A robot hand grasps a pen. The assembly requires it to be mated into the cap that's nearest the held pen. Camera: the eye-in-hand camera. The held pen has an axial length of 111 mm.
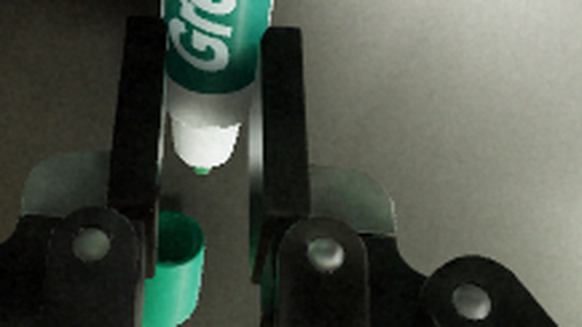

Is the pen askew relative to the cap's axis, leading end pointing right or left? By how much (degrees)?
Right, 1 degree
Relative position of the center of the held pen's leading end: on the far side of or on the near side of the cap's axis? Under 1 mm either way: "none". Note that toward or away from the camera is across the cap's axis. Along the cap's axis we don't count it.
Near side
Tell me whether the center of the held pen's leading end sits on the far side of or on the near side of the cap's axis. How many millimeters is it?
Near side, 3 mm
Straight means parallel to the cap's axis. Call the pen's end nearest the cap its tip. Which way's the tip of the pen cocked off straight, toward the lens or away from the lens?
Away
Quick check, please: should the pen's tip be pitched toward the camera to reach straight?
Yes
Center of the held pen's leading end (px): (201, 168)
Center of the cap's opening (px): (167, 237)
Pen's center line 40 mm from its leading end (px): (215, 15)
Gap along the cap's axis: 27 mm
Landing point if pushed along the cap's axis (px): (192, 251)
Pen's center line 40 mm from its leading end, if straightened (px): (218, 5)
